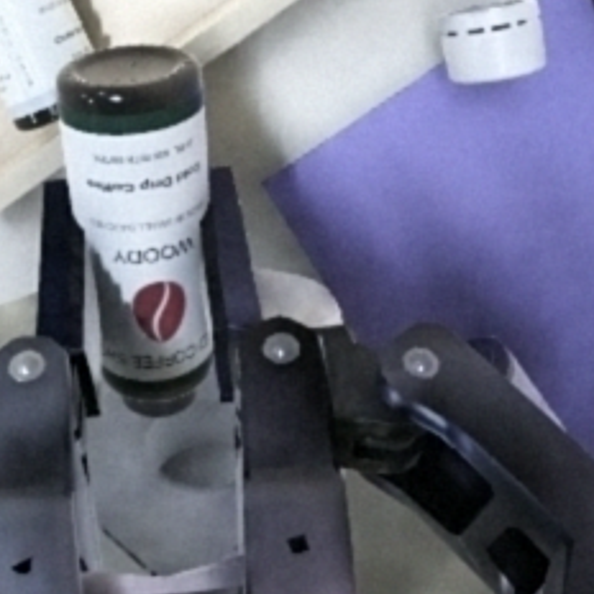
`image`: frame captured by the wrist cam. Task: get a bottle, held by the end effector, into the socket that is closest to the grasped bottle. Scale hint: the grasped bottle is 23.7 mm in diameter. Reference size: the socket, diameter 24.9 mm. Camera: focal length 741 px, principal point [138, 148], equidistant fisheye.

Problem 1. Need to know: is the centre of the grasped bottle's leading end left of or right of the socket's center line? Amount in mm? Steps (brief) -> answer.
Leading end at [159, 389], socket at [203, 441]
Gap along the axis ≈ 13.2 mm
Pushed straight in, it lands at [164, 429]
Its miss has a component of 37.6 px left
Scale that way ≈ 4.65 px/mm
Offset = 37.6 / 4.65 = 8.1 mm
So: 8.1 mm left
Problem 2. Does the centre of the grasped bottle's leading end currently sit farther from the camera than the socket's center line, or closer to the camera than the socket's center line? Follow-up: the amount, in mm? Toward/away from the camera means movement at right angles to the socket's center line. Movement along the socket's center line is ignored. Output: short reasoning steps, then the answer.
Leading end at [159, 389], socket at [203, 441]
Gap along the axis ≈ 13.2 mm
Pushed straight in, it lands at [164, 429]
Its miss has a component of 16.3 px farther from the camera
Scale that way ≈ 3.53 px/mm
Offset = 16.3 / 3.53 = 4.6 mm
So: 4.6 mm farther
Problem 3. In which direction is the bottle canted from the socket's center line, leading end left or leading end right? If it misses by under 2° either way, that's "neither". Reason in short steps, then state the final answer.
Leading end at [159, 389]
50 mm back along its center line: [138, 176]
If it were straight, that would be at [134, 184]
The difference has a component of 4.2 px right
At about 5.96 px/mm, that's 4.2 / 5.96 = 0.7 mm
Its tail end leans asin(0.7 / 50) = 1° that way, so its leading end points left
So: neither
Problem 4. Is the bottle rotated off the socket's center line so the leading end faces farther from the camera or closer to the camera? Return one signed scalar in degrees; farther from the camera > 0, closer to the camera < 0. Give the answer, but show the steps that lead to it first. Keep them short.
Leading end at [159, 389]
50 mm back along its center line: [138, 176]
If it were straight, that would be at [134, 184]
The difference has a component of 8.9 px farther from the camera
At about 3.09 px/mm, that's 8.9 / 3.09 = 2.9 mm
Its tail end leans asin(2.9 / 50) = 3° that way, so its leading end points closer to the camera
So: -3
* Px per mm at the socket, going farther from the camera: 3.6
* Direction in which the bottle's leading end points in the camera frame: [0.09, 0.90, 0.43]
